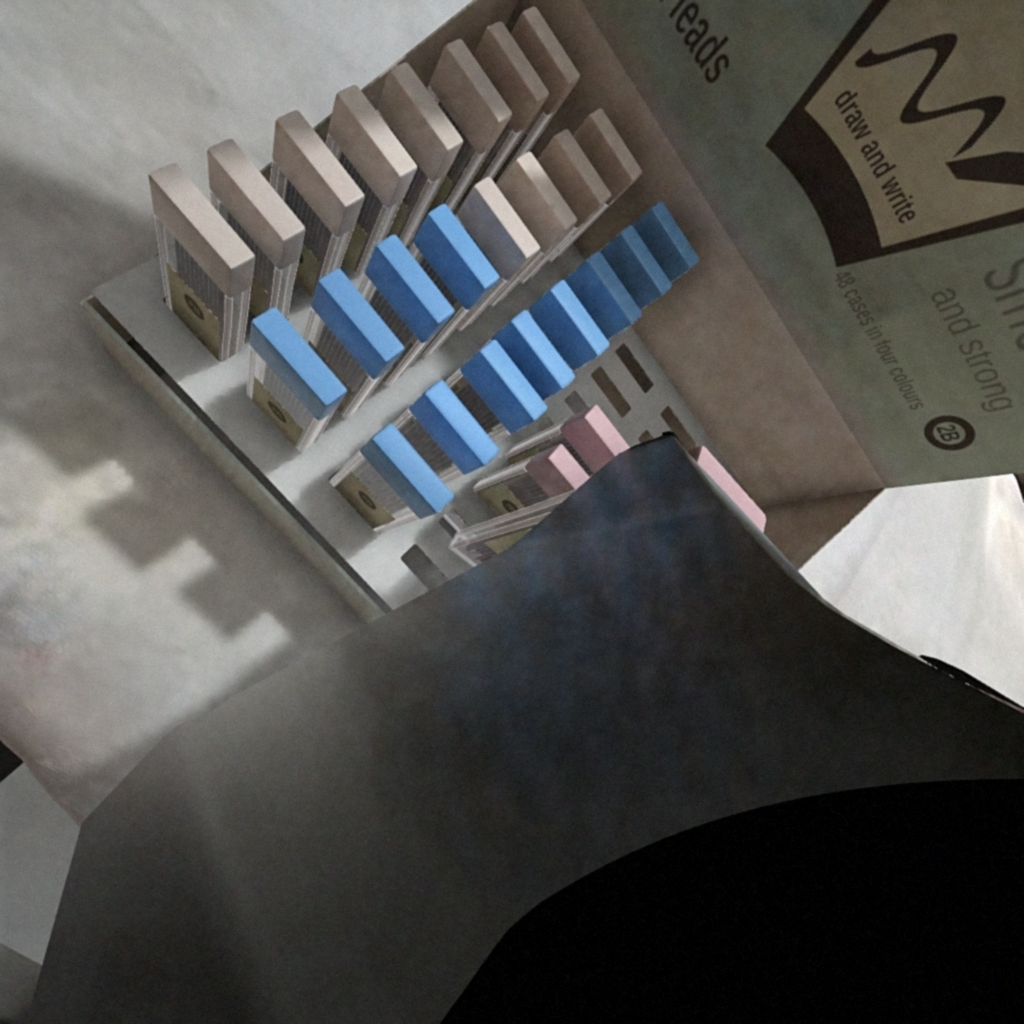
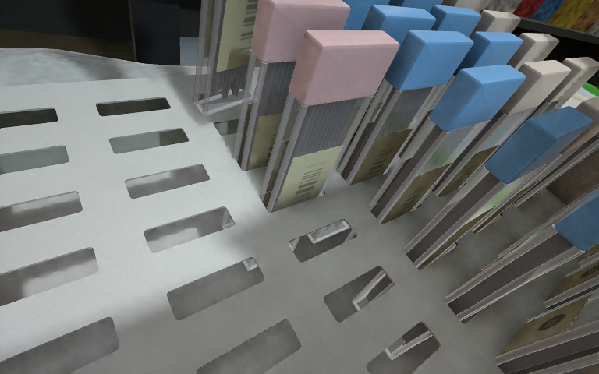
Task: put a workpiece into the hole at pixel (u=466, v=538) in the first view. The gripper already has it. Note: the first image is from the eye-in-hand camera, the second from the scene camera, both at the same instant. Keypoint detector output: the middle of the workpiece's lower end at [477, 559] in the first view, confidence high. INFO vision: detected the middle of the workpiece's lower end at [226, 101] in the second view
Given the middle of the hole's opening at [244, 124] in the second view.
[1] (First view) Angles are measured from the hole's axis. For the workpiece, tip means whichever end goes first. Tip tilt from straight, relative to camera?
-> 9° toward the camera.
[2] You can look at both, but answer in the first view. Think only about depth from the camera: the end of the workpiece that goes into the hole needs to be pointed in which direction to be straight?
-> Away from the camera
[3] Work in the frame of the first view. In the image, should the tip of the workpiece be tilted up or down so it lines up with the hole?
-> up
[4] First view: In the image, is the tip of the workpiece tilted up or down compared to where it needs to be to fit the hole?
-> down
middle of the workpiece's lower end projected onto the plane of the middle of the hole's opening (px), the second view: [224, 119]
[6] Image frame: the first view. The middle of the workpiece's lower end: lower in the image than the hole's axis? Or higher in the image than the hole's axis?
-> lower
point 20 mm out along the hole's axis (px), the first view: [499, 532]
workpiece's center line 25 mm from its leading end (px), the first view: [537, 544]
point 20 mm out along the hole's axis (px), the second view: [256, 61]
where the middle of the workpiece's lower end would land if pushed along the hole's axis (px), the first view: [468, 560]
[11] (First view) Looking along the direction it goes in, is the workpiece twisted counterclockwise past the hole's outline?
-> Yes.
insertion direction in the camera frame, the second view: [-0.27, 0.64, 0.72]
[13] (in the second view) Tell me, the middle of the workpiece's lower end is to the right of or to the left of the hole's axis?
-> left
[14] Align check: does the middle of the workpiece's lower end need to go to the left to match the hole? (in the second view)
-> no
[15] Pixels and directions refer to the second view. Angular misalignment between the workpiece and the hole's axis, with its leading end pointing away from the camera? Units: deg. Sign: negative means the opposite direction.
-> 10
